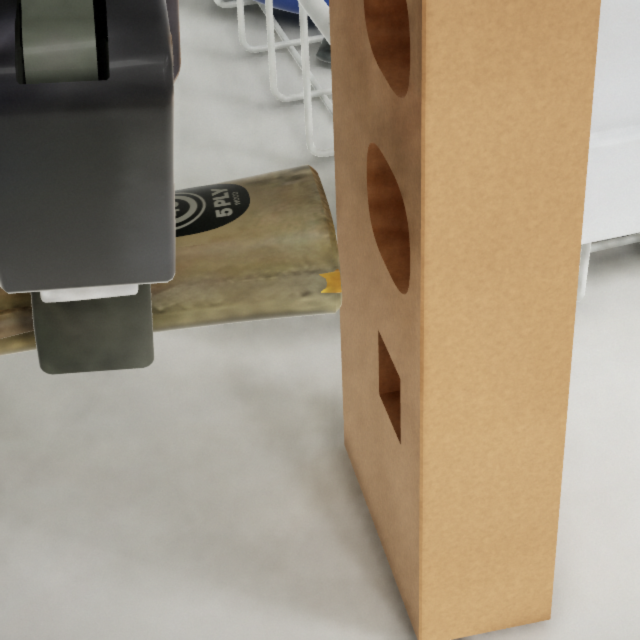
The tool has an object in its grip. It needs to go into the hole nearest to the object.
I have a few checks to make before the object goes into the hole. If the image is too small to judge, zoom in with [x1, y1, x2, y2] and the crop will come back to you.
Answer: [80, 50, 440, 410]
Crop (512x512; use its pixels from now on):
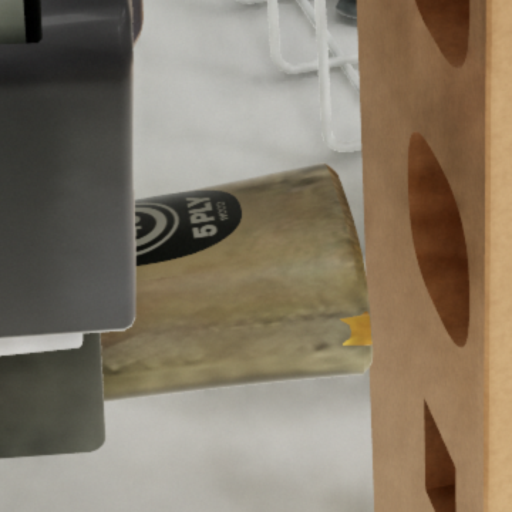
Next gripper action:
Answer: Swing the object's tail end 5.2° to the near side, pivoting on its leading end. Shift the object 2.1 mm toward the top of the picture and 3.3 mm to the far side. Then slide it straight in.
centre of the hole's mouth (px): (437, 238)
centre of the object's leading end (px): (355, 265)
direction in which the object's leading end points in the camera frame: [0.99, -0.14, 0.07]
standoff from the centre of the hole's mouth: 13.4 mm
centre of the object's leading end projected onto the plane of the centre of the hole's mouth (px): (444, 252)
